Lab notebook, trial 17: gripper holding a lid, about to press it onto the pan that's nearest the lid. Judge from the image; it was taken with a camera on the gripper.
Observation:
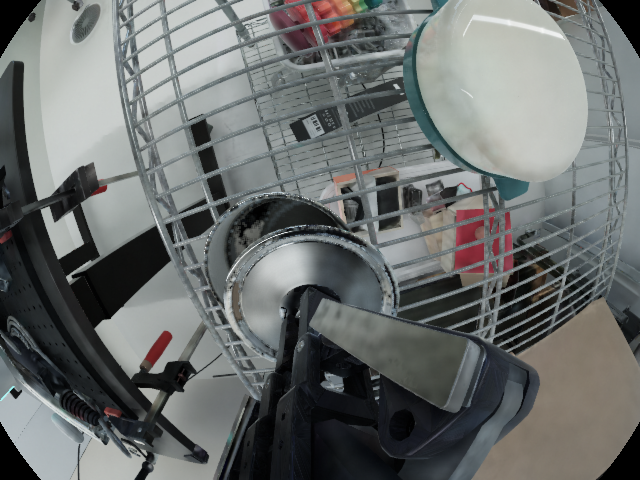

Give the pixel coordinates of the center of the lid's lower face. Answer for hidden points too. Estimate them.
(311, 307)

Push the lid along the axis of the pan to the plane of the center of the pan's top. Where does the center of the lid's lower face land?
(311, 293)

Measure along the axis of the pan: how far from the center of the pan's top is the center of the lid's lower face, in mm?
15.1 mm

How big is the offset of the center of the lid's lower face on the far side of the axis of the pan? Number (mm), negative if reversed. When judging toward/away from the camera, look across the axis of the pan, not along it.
+9.1

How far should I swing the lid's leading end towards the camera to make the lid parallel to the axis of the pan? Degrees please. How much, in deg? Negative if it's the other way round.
0

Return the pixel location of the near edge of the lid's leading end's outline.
(324, 236)

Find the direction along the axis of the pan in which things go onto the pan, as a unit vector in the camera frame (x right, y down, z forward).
[-0.02, -0.34, 0.94]

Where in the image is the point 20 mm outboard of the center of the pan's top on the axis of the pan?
(275, 293)

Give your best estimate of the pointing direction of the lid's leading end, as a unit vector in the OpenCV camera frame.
[-0.03, -0.35, 0.94]

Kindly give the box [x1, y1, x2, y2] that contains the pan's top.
[203, 192, 362, 338]

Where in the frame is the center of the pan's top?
(280, 275)

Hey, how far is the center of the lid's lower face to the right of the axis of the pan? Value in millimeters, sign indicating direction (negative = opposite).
+20.4

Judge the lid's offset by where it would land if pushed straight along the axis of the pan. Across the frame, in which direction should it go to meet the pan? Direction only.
left
